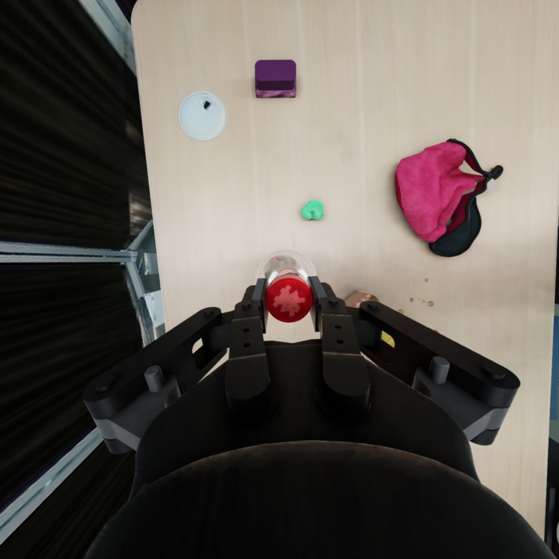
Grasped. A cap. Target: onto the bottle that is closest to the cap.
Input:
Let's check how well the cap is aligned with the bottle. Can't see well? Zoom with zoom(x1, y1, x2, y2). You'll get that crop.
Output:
zoom(250, 260, 350, 360)
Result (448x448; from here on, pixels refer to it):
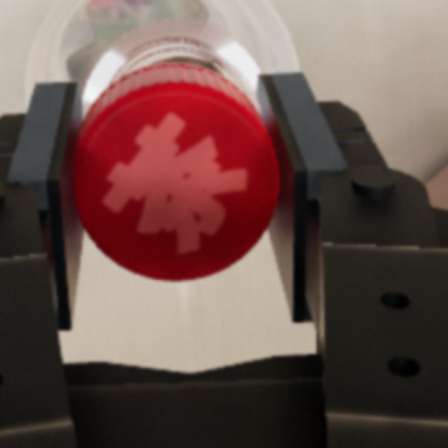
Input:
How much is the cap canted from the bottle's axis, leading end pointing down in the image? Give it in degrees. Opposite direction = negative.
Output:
-6
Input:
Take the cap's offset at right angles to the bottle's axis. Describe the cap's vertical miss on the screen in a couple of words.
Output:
Too far down
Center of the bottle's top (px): [182, 126]
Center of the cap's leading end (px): [172, 156]
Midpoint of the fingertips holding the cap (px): [171, 151]
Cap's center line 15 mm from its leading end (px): [174, 184]
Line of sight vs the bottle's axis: 8°
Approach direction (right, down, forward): [-0.01, -0.09, 1.00]
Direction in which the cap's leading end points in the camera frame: [0.01, -0.19, 0.98]
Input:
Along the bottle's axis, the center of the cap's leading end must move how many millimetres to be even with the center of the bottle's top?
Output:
Hard to tell from nearly end-on: about 0 to 5 mm. A side view would help.
